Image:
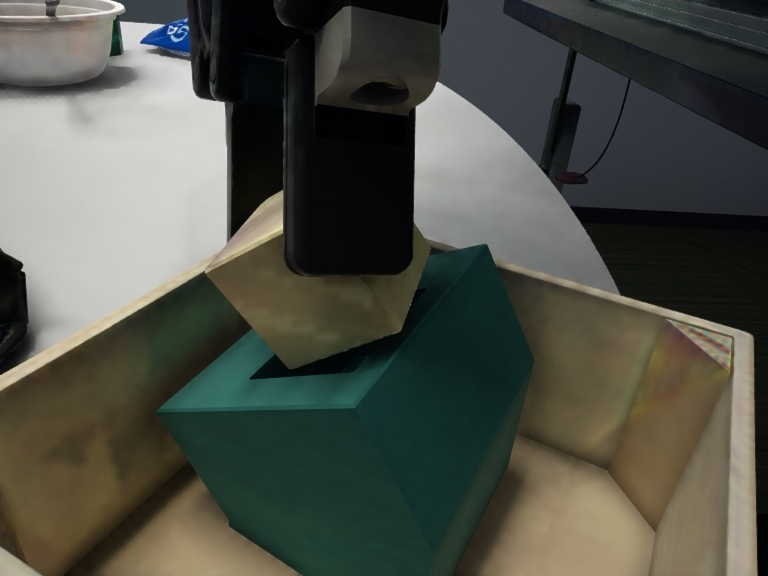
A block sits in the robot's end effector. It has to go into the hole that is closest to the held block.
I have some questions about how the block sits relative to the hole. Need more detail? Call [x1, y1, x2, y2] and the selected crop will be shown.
[190, 130, 630, 570]
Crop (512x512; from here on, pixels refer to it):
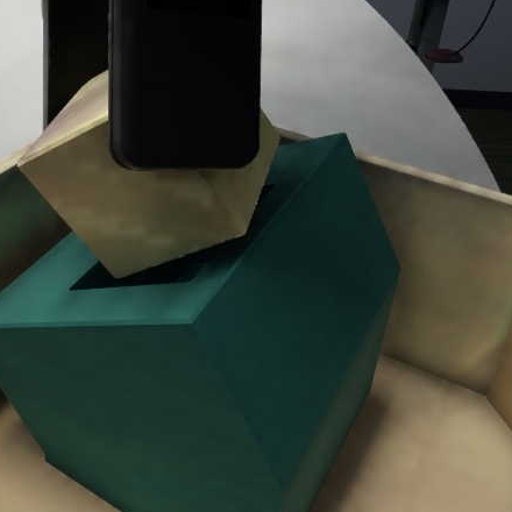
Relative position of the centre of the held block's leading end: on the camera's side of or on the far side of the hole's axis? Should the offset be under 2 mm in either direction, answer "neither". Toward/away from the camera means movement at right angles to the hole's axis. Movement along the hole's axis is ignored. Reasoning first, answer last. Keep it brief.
Leading end at (201, 207), hole at (172, 236)
Gap along the axis ≈ 4.8 mm
Pushed straight in, it lands at (212, 229)
Its miss has a component of 11.9 px towards the camera
Scale that way ≈ 1.88 px/mm
Offset = 11.9 / 1.88 = 6.3 mm
Answer: Camera's side
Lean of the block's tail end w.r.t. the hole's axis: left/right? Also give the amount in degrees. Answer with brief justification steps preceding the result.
Leading end at (201, 207)
10 mm back along its center line: (170, 166)
If it were straight, that would be at (178, 160)
The difference has a component of 9.7 px left
At about 5.6 px/mm, that's 9.7 / 5.6 = 1.7 mm
Its tail end leans asin(1.7 / 10) = 10° that way, so its leading end points right
Answer: 10° left
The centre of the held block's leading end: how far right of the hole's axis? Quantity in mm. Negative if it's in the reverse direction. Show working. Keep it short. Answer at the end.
Leading end at (201, 207), hole at (172, 236)
Gap along the axis ≈ 4.8 mm
Pushed straight in, it lands at (212, 229)
Its miss has a component of 38.7 px right
Scale that way ≈ 5.28 px/mm
Offset = 38.7 / 5.28 = 7.3 mm
Answer: 7.3
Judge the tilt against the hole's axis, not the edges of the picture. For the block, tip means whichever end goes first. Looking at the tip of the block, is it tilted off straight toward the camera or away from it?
Away
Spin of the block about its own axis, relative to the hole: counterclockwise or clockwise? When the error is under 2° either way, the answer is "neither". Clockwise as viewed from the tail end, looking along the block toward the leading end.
Counterclockwise
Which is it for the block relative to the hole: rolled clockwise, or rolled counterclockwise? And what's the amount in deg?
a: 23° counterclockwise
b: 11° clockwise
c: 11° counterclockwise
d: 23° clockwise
c
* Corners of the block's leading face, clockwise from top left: (167, 186), (283, 137), (247, 235), (115, 282)
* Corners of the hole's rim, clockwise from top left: (66, 290), (159, 203), (276, 183), (190, 282)
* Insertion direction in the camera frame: [0.41, 0.85, 0.32]
